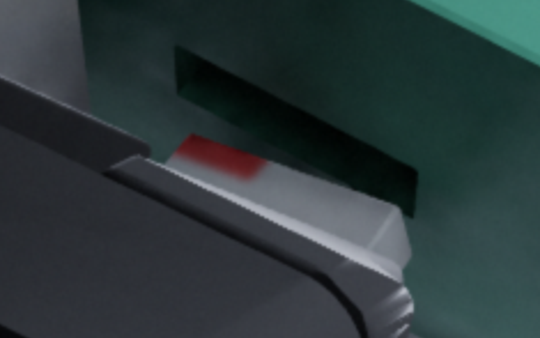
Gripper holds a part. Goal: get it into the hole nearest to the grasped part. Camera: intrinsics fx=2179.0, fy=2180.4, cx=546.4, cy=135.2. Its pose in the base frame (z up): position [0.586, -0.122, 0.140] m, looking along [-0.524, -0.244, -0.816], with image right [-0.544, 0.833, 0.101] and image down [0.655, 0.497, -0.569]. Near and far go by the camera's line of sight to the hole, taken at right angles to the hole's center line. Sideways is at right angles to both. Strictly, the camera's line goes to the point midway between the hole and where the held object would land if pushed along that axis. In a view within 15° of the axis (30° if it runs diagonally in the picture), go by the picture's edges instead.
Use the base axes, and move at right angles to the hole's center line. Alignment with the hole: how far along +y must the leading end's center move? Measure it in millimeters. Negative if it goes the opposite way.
-2.6
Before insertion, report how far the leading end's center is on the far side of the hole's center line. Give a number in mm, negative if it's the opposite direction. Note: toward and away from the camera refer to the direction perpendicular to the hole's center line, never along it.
3.6
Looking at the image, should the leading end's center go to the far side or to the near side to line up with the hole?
Near side
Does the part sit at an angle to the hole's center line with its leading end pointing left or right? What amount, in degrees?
1° right
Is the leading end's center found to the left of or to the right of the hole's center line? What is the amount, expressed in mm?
4.1 mm right
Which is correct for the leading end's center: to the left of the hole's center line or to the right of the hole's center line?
Right
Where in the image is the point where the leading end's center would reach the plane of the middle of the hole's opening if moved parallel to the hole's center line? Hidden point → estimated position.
[316, 170]
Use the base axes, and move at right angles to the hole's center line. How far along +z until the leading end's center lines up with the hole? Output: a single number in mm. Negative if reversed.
4.8
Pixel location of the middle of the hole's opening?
[294, 131]
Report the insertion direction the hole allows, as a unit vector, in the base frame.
[-1.00, -0.08, 0.00]
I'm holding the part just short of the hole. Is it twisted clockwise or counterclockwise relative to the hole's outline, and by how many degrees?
Counterclockwise, 16 degrees.
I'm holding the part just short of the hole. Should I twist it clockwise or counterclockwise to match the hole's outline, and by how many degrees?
Clockwise, 16 degrees.
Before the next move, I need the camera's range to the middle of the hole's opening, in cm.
21.5 cm
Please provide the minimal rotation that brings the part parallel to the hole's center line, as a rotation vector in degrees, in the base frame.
[0, 1, 1]
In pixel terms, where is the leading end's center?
[300, 190]
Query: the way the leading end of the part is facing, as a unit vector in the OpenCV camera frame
[0.49, -0.68, 0.55]
